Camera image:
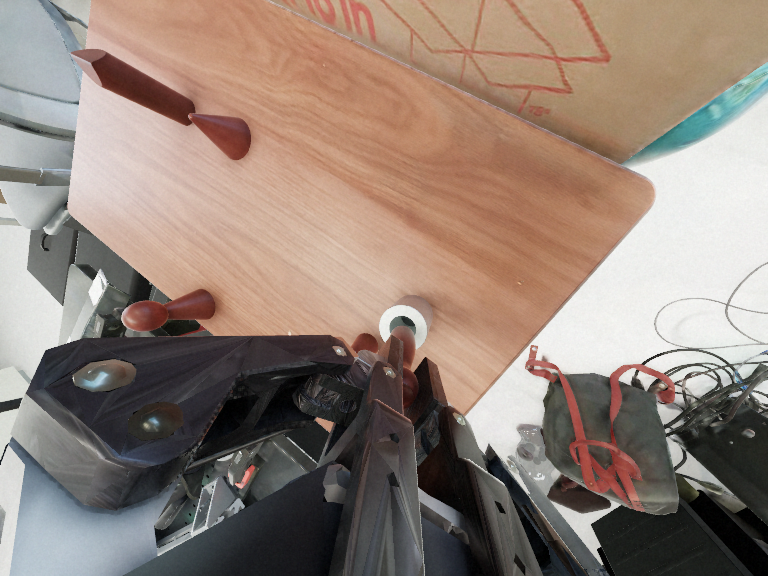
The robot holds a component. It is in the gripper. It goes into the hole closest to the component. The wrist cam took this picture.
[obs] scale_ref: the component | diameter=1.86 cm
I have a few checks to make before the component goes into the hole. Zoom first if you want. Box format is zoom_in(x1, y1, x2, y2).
zoom_in(350, 290, 450, 390)
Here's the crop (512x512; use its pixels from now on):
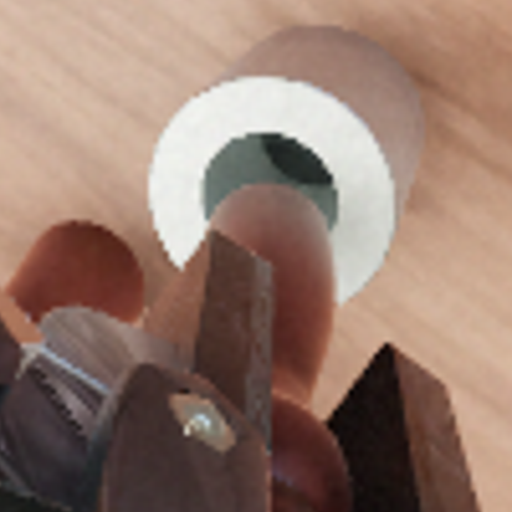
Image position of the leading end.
(267, 240)
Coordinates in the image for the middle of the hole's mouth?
(268, 200)
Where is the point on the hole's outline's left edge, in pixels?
(200, 193)
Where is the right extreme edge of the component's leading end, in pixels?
(330, 242)
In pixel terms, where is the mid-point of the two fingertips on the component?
(273, 374)
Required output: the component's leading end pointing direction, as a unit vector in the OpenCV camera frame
[0.10, -0.15, 0.98]
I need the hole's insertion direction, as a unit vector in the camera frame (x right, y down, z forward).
[0.29, -0.15, 0.94]
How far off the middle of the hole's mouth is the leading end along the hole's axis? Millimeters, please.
3 mm
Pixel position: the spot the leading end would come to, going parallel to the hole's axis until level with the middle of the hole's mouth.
(271, 234)
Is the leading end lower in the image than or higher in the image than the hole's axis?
lower
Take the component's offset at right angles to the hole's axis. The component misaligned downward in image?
Yes
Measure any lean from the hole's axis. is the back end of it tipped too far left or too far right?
right
